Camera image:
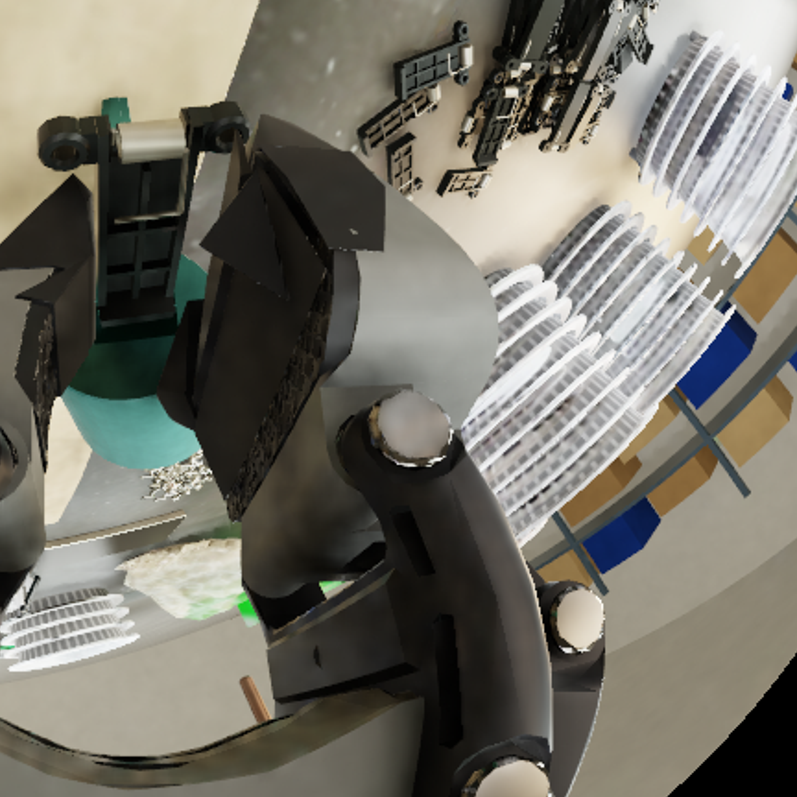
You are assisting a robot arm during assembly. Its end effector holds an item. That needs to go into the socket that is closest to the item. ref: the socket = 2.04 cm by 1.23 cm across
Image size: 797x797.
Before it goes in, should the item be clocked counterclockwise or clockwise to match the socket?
clockwise
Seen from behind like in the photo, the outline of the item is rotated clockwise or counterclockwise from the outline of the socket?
counterclockwise
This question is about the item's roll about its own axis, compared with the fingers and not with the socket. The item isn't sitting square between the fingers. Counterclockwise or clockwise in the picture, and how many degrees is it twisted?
Counterclockwise, 12°
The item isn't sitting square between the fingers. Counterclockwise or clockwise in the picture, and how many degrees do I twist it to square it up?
Clockwise, 12°
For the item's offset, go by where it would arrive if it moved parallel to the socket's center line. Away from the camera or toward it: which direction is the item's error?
Toward the camera.
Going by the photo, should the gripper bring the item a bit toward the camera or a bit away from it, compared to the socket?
A bit away from the camera, 1.1 mm.
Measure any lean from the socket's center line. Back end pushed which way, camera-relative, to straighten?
Away from the camera.
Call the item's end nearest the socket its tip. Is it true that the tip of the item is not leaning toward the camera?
Yes
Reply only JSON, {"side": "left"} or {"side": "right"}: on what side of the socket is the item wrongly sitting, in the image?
{"side": "right"}
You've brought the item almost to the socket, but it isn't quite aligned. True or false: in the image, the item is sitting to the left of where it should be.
False
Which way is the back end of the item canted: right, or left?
It's canted right.
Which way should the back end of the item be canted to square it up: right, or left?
It should be canted left.
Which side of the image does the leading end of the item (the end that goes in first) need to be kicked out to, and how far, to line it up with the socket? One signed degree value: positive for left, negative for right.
-9°
